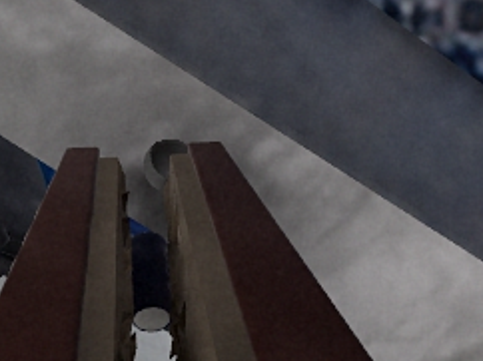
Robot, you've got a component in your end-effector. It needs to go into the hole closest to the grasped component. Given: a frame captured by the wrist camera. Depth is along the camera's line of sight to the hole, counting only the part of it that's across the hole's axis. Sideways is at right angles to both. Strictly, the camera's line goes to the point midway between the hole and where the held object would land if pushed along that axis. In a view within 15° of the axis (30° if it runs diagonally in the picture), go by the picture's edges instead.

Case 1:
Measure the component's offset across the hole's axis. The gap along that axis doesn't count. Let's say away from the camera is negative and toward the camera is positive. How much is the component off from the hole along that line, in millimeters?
-8 mm
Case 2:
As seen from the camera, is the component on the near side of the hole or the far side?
far
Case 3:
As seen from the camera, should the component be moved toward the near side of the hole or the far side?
near
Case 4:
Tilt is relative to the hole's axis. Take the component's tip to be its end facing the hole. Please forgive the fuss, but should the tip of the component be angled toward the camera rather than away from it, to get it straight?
No
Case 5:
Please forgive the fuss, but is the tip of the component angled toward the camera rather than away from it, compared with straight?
Yes
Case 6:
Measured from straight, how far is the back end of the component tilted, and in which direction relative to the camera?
21°, away from the camera
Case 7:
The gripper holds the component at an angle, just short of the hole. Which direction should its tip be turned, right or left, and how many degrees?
Right, 19 degrees
